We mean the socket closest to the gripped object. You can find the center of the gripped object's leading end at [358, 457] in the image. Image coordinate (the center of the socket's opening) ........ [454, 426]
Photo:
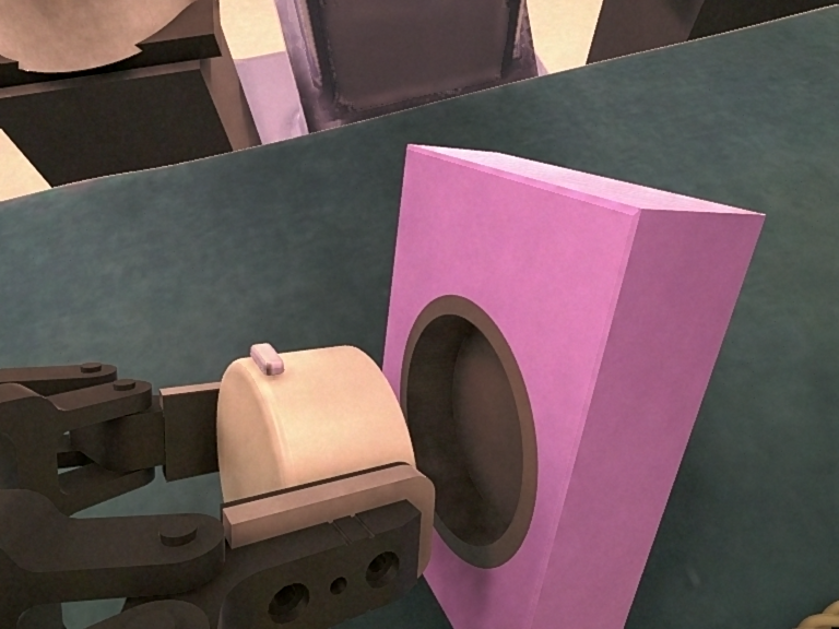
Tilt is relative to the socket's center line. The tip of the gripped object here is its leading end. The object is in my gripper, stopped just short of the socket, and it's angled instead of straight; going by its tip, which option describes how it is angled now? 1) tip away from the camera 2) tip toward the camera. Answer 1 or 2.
1
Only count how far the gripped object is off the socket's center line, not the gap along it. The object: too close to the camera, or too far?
Too far
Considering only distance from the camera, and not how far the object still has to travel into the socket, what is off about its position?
It is too far from the camera
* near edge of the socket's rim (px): [518, 414]
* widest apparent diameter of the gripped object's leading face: 235 px
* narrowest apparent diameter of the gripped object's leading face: 96 px
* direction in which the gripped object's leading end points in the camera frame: [0.84, -0.08, 0.54]
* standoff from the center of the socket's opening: 26 mm
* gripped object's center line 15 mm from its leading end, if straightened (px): [296, 468]
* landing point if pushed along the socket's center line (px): [453, 441]
